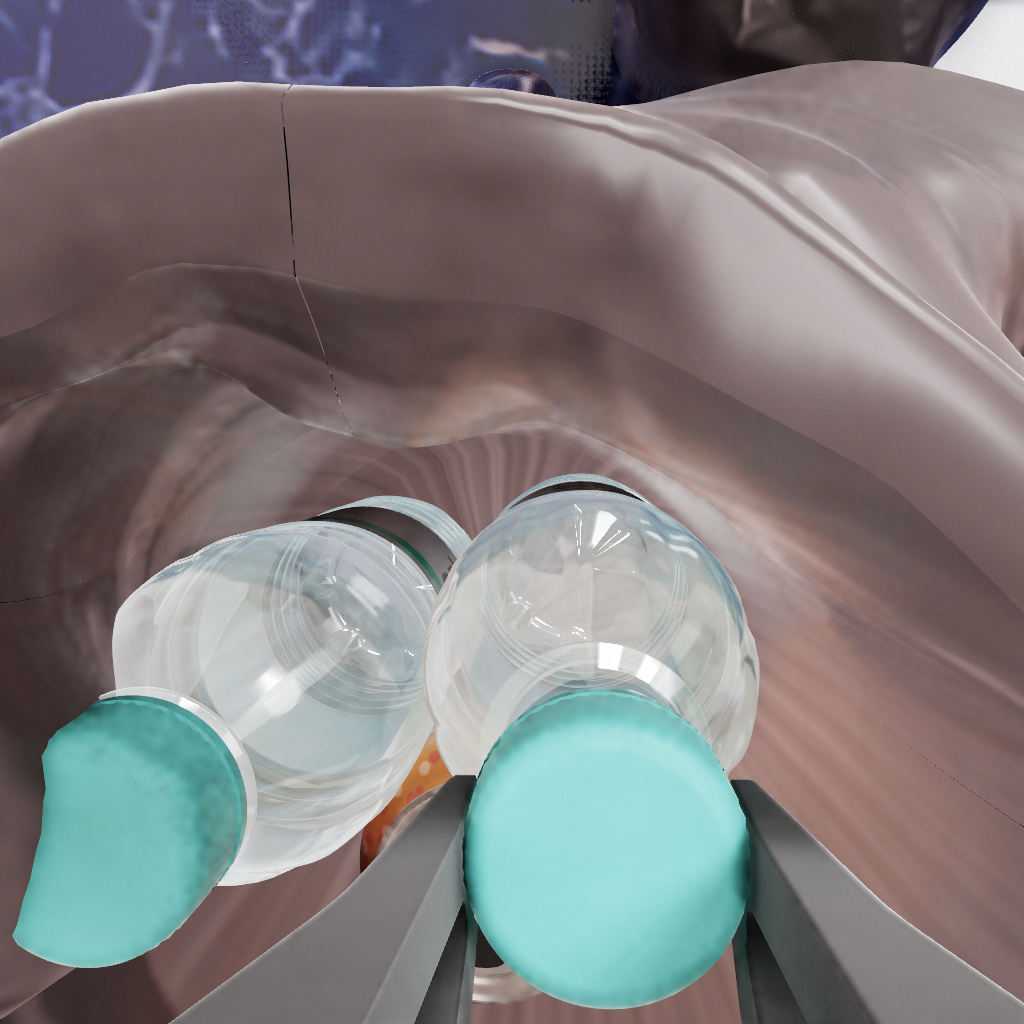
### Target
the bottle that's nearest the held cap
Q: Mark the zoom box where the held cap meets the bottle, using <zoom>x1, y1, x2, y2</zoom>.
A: <zoom>310, 460, 840, 990</zoom>
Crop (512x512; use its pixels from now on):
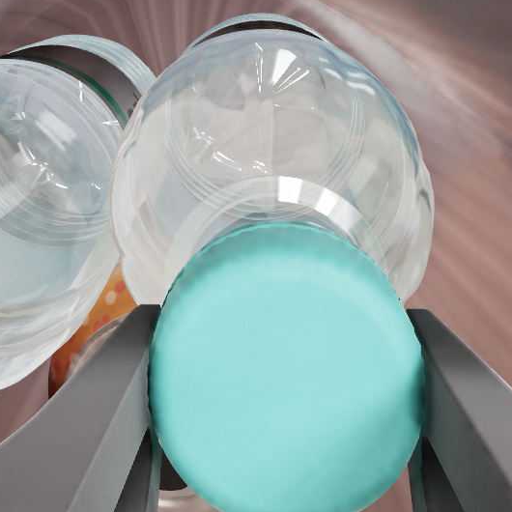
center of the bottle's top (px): [275, 287]
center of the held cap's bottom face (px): [281, 345]
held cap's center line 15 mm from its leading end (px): [285, 390]
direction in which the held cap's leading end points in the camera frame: [0.07, 0.01, 1.00]
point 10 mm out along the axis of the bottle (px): [277, 314]
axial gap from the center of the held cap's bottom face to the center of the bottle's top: 15.2 mm
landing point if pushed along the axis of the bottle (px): [277, 301]
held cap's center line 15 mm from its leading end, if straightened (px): [286, 402]

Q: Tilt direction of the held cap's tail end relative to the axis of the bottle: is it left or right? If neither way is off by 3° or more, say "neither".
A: neither

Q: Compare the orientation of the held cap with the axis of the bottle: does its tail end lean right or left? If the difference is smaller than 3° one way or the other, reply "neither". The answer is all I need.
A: neither

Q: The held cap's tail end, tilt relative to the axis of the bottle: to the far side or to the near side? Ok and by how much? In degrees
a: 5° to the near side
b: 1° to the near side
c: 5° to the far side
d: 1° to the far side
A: a

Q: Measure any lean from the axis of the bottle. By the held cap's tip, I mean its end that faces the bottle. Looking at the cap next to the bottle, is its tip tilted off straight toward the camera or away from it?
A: Its tip is tilted off away from the camera.

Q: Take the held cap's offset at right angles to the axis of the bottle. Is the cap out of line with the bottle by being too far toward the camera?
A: No

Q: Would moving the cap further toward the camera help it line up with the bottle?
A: Yes
